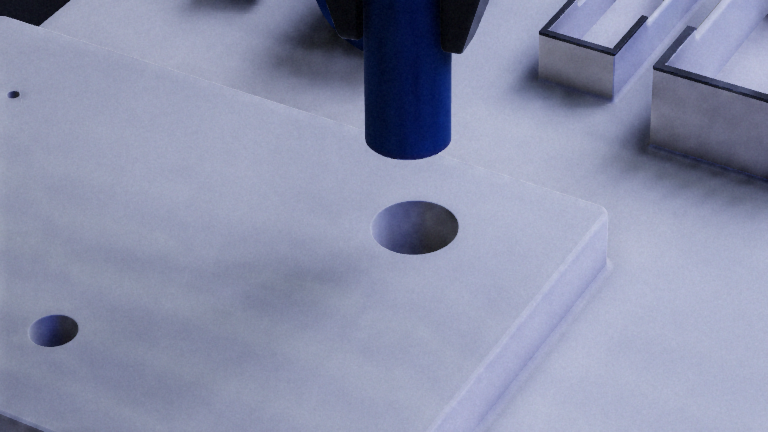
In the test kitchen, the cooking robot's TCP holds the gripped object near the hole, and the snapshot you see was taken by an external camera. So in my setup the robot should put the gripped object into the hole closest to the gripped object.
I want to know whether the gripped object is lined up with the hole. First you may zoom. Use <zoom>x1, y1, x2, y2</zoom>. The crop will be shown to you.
<zoom>140, 0, 570, 430</zoom>
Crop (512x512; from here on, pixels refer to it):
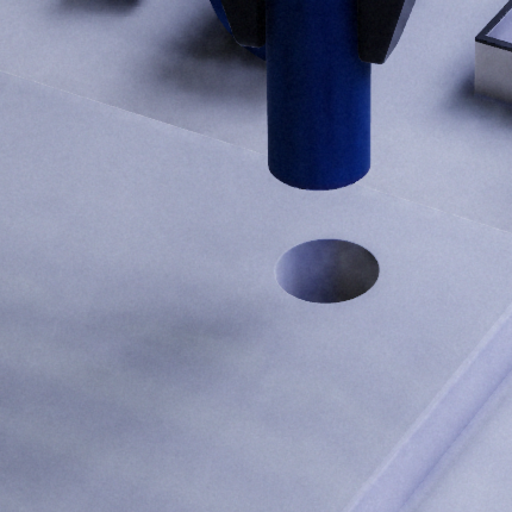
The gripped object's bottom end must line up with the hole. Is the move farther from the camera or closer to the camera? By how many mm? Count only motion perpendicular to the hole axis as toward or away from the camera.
farther, 3 mm
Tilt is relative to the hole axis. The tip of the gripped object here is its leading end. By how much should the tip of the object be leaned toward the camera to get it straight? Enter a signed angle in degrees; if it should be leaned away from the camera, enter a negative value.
-6°
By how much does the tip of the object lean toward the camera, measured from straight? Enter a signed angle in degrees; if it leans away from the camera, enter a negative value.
6°
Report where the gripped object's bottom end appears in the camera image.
(319, 166)
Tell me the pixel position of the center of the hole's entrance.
(327, 270)
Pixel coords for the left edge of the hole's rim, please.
(275, 271)
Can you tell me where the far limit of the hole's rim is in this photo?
(326, 238)
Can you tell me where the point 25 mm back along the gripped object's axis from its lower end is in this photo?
(318, 24)
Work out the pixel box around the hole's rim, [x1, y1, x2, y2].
[276, 238, 378, 301]
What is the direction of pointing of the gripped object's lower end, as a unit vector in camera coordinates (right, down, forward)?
[0.01, 0.85, 0.52]
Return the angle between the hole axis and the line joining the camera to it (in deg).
52 degrees
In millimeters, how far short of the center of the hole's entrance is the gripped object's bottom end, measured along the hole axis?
23 mm
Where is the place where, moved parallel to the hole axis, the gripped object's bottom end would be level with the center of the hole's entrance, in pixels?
(322, 281)
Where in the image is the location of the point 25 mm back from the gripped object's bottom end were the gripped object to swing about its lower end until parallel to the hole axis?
(315, 33)
